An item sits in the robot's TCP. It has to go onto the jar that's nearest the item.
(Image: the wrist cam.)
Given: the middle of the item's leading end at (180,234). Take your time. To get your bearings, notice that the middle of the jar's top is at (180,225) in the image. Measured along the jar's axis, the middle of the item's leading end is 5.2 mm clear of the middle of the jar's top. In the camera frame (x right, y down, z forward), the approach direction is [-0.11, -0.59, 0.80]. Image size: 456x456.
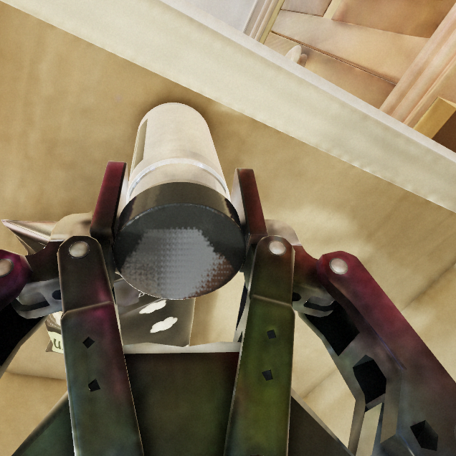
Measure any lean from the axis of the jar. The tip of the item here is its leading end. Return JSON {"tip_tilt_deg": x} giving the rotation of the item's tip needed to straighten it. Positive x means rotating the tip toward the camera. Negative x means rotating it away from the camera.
{"tip_tilt_deg": -3.6}
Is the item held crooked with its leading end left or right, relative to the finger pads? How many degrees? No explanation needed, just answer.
1.6° left
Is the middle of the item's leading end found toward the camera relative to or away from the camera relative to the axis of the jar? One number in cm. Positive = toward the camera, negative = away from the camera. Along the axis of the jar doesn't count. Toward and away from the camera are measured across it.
-0.01
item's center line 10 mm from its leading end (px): (181,253)
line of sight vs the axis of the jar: 35.1°
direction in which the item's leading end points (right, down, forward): [-0.11, -0.64, 0.76]
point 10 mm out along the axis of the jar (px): (181,242)
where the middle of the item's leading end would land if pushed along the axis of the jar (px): (179,226)
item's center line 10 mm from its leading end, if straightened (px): (180,251)
